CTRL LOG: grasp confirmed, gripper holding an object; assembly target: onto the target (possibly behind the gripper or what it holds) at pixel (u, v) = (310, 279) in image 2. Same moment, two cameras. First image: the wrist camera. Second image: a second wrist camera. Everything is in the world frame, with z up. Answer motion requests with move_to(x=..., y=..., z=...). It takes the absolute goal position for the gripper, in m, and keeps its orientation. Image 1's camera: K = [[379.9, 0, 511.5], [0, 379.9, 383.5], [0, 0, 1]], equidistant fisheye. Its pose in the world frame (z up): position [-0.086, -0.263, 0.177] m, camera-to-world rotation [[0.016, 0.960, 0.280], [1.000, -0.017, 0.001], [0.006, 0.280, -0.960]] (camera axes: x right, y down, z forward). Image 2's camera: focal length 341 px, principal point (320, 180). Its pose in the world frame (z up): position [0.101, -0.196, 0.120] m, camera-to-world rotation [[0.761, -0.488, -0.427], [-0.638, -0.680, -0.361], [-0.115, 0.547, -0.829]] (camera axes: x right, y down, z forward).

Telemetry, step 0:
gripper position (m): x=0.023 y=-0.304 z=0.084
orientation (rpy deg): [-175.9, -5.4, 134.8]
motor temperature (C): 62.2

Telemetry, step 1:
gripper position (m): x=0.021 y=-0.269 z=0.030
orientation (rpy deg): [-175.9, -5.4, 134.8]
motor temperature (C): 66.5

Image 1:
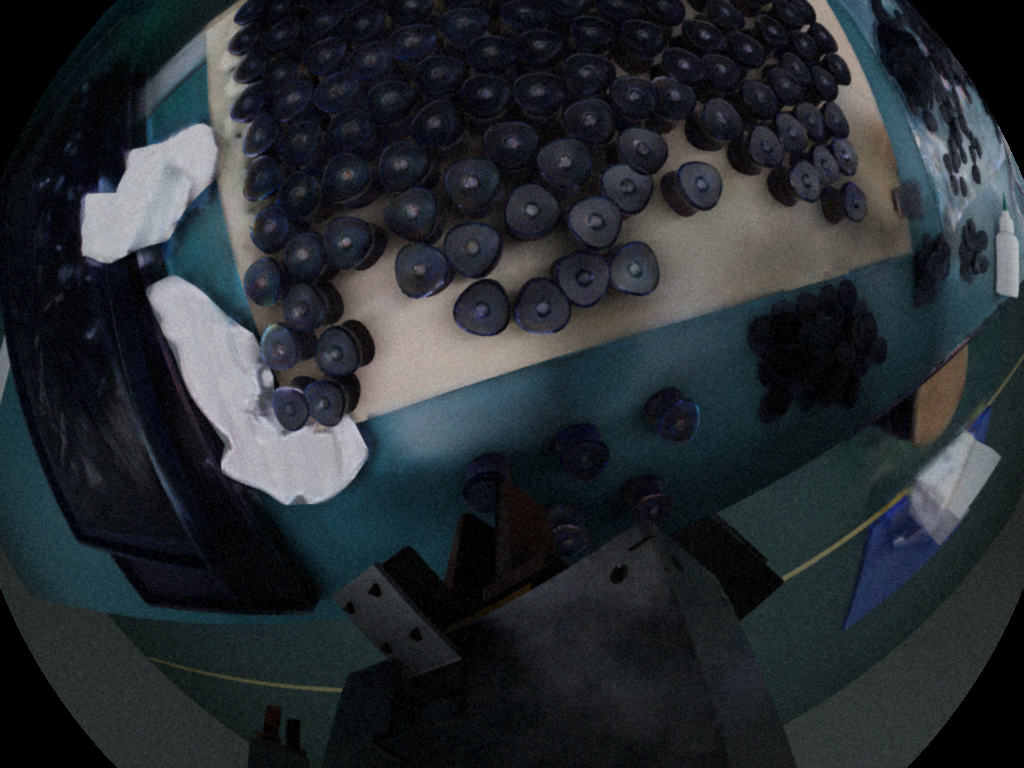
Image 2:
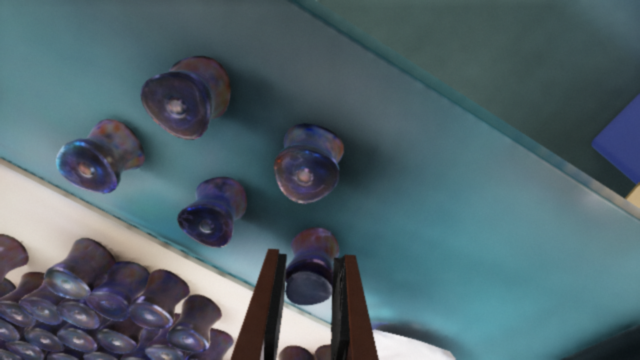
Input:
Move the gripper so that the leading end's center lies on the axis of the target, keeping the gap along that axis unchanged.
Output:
move_to(x=0.021, y=-0.269, z=0.030)
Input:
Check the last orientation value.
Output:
[-175.9, -5.4, 134.8]
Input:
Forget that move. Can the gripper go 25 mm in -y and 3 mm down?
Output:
move_to(x=0.021, y=-0.294, z=0.027)
